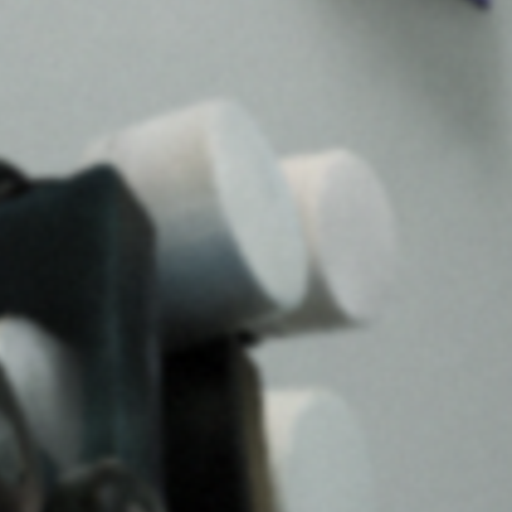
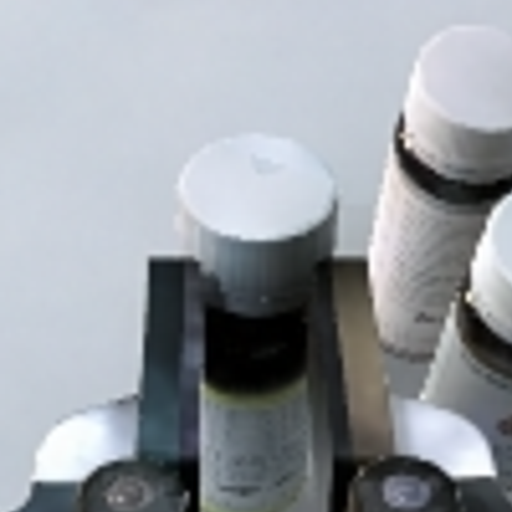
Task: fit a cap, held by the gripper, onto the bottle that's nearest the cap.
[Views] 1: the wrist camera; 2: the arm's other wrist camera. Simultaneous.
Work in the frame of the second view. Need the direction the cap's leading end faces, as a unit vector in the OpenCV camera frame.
[-0.03, 0.69, 0.73]
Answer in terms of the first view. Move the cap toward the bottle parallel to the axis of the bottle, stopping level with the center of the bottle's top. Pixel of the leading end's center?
[63, 256]
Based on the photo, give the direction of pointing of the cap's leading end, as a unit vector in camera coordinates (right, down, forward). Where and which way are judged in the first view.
[-0.88, 0.34, 0.33]
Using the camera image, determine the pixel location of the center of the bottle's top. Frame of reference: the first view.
[61, 257]
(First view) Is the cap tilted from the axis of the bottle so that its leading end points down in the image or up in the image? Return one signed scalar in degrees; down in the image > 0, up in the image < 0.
10
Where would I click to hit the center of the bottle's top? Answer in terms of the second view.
[252, 290]
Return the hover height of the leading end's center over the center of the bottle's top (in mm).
8.1 mm
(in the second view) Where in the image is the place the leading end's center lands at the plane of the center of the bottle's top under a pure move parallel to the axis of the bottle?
[253, 288]
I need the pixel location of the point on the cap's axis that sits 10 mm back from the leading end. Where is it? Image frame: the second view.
[257, 205]
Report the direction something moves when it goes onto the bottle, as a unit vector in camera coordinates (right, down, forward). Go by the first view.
[-0.83, 0.18, 0.53]
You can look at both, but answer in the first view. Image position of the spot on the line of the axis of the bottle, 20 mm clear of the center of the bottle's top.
[235, 232]
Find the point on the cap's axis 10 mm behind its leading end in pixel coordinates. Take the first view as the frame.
[225, 214]
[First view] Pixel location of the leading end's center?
[132, 246]
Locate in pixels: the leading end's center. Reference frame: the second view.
[255, 259]
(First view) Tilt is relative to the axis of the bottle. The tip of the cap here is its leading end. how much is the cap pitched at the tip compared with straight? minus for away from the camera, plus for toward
+11°
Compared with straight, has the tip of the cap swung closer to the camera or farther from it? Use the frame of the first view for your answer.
closer
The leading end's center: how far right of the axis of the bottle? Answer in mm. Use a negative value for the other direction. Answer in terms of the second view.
0.2
